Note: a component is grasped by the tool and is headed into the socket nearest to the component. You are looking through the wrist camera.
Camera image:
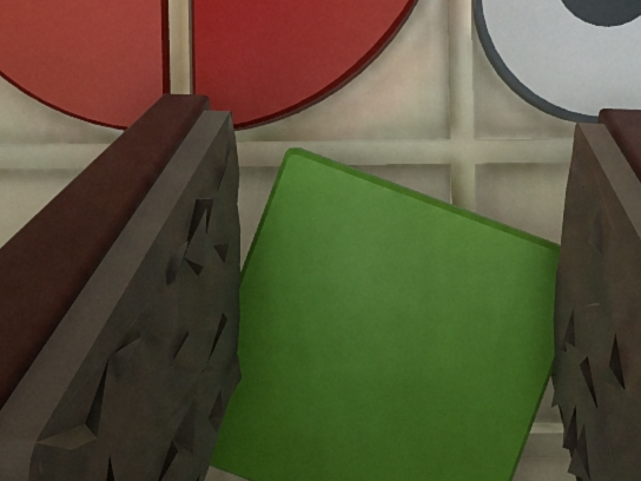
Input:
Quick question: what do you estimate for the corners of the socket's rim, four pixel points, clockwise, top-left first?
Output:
(190, 165), (452, 162), (456, 434), (192, 437)

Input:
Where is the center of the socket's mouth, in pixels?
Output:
(322, 299)

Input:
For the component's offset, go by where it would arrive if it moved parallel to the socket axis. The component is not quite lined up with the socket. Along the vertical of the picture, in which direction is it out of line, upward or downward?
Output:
Downward

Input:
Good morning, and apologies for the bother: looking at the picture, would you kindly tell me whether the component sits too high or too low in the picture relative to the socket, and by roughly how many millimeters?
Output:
Too low, by 1.7 mm

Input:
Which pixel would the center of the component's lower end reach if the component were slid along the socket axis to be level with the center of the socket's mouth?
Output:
(389, 317)

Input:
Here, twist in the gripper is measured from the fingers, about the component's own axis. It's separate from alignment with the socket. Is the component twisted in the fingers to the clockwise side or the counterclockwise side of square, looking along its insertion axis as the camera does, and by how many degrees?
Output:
the clockwise side, 19 degrees

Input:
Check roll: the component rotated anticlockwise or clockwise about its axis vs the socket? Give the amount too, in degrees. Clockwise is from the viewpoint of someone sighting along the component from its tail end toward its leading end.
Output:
Clockwise, 21°

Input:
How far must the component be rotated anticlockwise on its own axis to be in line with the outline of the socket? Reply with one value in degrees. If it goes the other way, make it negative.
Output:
21

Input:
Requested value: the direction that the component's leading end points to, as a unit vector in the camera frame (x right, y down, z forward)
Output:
[0.00, 0.01, 1.00]

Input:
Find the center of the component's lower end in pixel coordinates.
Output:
(384, 344)
